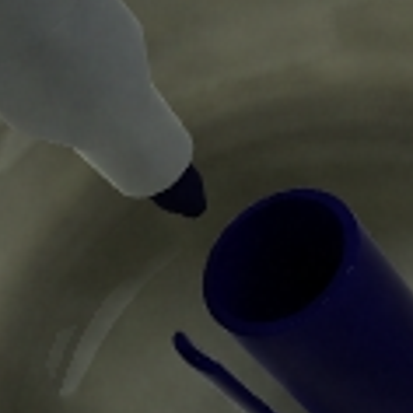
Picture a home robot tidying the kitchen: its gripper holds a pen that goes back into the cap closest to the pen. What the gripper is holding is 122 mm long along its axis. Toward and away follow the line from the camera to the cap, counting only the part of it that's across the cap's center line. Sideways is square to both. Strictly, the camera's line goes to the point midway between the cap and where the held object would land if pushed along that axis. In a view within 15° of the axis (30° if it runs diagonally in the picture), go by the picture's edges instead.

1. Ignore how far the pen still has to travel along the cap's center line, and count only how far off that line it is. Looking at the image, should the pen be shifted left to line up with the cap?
No
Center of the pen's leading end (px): (199,211)
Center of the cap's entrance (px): (278,259)
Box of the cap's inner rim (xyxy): [212, 197, 344, 323]
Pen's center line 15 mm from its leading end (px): (103,105)
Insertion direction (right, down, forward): [0.34, 0.52, 0.78]
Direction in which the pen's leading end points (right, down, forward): [0.33, 0.53, 0.78]
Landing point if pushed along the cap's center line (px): (258,275)
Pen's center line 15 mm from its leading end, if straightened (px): (101,106)
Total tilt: 1°
